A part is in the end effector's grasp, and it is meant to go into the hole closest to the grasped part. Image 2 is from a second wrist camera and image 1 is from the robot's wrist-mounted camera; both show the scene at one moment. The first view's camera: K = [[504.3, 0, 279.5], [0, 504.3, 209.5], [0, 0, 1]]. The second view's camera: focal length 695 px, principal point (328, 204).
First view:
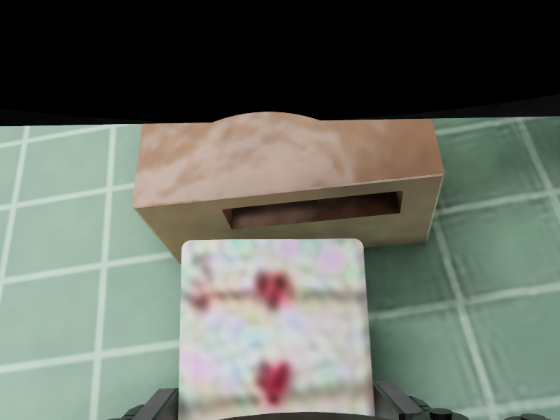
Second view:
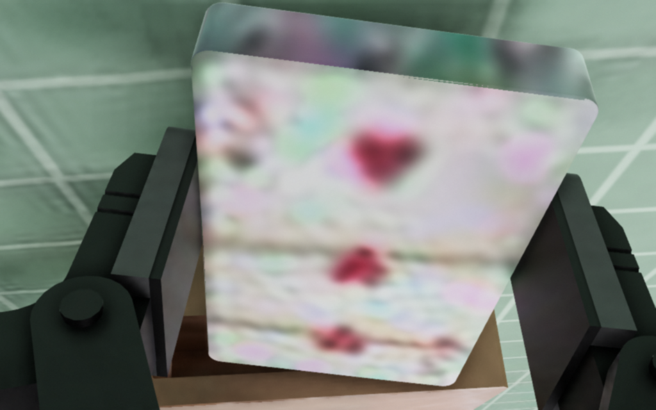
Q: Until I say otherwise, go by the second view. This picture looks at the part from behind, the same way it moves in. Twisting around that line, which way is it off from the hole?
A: Clockwise.

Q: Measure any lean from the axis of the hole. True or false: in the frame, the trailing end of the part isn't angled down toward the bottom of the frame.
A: True

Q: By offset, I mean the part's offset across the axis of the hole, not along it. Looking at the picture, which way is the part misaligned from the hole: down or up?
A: Down

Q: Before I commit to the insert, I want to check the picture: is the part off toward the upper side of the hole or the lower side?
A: It's off toward the lower side in the picture.

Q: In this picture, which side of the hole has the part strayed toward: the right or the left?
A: It has strayed toward the right.

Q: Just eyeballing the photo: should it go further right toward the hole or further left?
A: It should go further left.

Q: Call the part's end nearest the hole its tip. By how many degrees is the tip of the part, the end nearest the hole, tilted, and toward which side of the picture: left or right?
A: 2° to the left

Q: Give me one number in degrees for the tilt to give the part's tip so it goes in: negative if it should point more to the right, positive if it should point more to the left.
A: -2°
